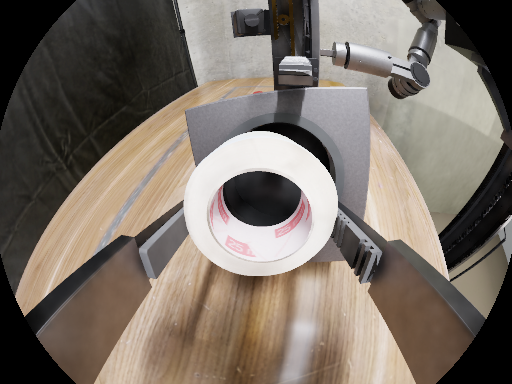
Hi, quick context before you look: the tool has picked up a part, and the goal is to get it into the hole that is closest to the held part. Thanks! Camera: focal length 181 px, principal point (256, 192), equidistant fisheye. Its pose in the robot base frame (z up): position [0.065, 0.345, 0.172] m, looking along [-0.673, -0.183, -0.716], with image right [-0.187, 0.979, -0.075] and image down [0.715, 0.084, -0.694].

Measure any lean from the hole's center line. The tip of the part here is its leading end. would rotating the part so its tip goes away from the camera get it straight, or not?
no
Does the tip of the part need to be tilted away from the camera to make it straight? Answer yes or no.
no
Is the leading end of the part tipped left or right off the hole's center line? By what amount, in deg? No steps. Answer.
Left, 9°
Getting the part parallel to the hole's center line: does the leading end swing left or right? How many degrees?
Right, 9°
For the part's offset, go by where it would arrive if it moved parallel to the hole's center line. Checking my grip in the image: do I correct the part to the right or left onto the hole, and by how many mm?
Right, 7 mm
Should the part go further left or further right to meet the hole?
right
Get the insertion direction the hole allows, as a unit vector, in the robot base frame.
[-0.92, 0.00, -0.38]
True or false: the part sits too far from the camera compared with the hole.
True
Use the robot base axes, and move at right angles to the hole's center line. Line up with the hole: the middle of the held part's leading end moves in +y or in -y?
+y
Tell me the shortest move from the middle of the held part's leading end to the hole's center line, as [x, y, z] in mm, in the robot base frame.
[-1.6, 8.9, 3.8]
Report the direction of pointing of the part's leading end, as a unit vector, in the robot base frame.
[-0.91, -0.17, -0.38]
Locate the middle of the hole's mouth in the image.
(277, 182)
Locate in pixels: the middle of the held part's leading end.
(259, 192)
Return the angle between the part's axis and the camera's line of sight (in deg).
24°
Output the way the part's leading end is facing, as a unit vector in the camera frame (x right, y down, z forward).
[0.03, -0.40, 0.92]
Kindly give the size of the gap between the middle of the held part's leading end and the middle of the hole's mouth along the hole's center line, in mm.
7 mm
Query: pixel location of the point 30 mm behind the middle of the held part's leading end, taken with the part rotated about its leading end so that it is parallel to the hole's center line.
(245, 222)
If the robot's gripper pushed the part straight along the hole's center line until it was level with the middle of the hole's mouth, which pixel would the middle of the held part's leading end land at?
(261, 188)
